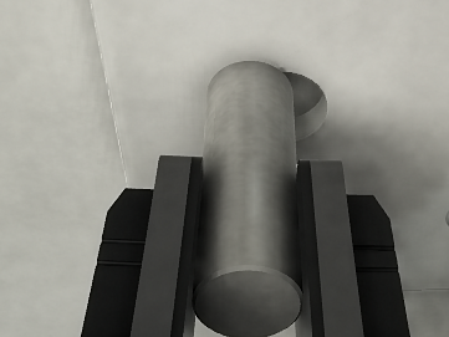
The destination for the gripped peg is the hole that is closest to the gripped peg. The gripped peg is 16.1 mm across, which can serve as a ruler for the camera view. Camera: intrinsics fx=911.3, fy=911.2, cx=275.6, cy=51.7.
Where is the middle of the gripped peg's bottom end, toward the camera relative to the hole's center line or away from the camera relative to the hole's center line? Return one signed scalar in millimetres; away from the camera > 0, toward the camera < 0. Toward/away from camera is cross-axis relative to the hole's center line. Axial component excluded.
-4.4
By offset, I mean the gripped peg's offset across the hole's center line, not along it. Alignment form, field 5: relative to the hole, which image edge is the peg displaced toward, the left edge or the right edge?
Left edge
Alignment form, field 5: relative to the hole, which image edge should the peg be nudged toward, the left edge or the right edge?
Right edge
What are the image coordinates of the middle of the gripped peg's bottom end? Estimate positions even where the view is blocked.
[250, 93]
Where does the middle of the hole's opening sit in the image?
[282, 108]
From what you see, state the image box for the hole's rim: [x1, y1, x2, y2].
[237, 72, 326, 142]
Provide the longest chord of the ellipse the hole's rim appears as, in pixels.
90
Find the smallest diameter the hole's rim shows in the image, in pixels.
69
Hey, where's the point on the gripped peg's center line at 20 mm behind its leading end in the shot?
[249, 166]
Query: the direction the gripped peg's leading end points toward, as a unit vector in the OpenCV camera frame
[-0.02, -0.58, 0.82]
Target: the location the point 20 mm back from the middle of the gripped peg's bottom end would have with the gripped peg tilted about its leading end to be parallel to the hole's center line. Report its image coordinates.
[249, 166]
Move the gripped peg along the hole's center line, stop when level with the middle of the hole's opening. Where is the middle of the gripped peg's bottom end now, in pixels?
[250, 91]
